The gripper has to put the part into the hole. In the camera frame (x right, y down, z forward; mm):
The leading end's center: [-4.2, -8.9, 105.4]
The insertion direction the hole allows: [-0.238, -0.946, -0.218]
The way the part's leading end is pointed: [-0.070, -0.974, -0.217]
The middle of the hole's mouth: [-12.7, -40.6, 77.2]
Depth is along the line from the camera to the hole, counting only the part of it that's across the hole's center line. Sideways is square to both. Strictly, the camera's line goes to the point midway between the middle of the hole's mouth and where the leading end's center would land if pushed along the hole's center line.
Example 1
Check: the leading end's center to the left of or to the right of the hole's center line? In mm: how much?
right, 1.0 mm

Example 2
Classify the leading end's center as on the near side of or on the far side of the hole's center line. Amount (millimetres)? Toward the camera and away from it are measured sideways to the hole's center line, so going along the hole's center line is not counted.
far side, 20.3 mm

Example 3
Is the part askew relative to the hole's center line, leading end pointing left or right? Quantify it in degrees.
right, 10°
